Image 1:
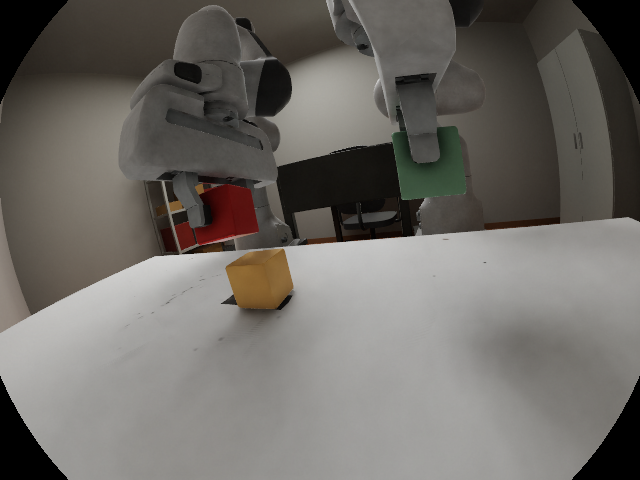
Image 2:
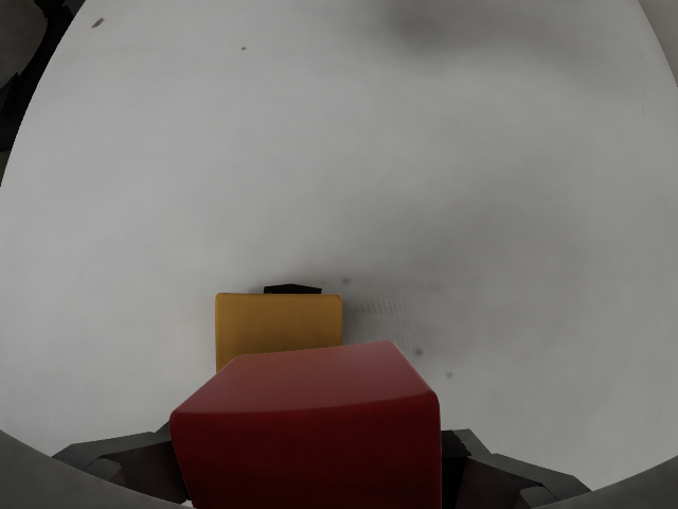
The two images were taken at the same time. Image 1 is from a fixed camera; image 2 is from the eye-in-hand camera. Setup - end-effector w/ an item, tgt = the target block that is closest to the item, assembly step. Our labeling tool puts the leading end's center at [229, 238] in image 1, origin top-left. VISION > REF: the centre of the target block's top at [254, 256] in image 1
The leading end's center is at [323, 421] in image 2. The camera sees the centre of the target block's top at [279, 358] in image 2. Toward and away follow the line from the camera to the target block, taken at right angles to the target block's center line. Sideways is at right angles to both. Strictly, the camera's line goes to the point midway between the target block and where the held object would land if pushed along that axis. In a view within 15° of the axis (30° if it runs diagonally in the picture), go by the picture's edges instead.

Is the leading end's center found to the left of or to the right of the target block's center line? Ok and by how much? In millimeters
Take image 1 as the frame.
left, 20.0 mm
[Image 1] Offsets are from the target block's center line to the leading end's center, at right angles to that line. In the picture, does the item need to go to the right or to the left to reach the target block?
It needs to go to the right.
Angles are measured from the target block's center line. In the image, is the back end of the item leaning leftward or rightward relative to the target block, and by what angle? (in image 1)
Rightward, 2°
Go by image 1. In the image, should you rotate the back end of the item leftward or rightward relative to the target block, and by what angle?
Leftward, 2°
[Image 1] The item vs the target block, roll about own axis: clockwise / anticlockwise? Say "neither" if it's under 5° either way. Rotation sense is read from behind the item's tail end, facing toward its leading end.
anticlockwise
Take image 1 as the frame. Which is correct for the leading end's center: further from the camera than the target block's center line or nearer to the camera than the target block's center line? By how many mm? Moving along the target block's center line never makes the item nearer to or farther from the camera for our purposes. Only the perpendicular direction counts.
nearer, 0.1 mm
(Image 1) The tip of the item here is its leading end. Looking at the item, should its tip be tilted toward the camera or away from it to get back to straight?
away
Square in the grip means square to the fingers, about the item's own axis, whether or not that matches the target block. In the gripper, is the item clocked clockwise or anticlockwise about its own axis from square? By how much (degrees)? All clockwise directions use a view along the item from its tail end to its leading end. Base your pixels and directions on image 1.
anticlockwise, 10°
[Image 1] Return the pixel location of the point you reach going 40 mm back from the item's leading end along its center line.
[221, 199]
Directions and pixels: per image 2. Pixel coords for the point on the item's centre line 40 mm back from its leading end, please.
[316, 502]
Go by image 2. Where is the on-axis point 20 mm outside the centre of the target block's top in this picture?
[280, 369]
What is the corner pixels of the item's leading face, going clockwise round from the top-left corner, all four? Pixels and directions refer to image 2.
[235, 354], [393, 338], [404, 474], [262, 486]
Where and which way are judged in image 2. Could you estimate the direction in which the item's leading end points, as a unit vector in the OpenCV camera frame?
[-0.01, 0.04, 1.00]
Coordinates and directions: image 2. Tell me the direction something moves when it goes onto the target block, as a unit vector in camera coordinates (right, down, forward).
[-0.18, 0.13, 0.98]
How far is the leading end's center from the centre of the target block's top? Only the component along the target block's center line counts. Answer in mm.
24.8 mm
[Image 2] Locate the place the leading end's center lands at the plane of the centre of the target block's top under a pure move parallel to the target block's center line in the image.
[314, 399]
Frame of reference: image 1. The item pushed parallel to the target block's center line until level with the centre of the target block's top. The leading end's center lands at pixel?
[236, 262]
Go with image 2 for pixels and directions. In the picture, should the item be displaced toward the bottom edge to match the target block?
No
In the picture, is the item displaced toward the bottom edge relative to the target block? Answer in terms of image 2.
Yes
